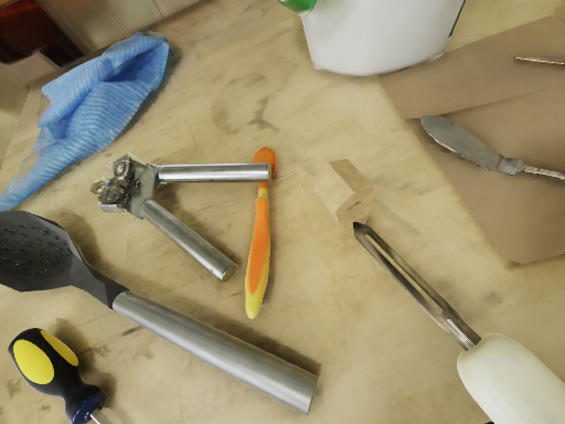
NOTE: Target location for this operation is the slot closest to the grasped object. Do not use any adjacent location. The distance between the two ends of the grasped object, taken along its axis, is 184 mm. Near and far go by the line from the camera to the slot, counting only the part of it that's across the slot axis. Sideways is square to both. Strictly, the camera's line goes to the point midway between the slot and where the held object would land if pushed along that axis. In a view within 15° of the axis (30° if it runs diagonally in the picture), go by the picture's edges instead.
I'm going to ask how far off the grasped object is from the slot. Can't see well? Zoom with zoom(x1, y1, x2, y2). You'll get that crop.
zoom(280, 180, 400, 300)
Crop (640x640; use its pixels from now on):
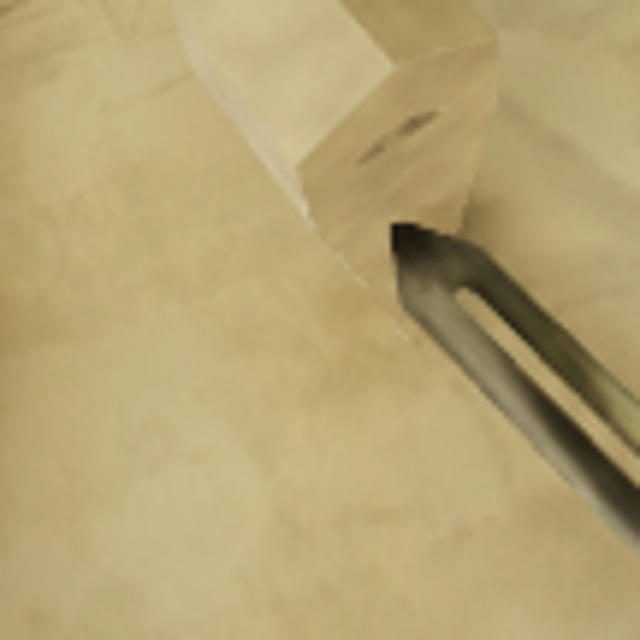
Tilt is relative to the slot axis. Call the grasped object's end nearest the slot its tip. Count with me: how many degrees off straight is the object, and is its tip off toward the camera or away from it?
5 degrees, toward the camera.
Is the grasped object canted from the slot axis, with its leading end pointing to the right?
No
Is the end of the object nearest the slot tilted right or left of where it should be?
left
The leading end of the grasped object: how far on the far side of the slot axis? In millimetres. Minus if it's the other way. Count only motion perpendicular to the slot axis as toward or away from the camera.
1
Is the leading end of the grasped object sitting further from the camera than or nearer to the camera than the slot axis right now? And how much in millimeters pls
1 mm further
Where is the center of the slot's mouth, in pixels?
(401, 132)
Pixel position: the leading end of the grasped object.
(392, 223)
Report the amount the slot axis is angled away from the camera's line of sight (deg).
67
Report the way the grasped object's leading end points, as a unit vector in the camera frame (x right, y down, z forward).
[-0.55, -0.70, 0.46]
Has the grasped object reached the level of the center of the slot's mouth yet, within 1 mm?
No
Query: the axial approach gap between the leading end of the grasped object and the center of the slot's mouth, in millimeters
7
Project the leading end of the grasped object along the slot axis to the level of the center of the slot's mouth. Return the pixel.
(352, 173)
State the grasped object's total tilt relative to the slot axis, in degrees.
7
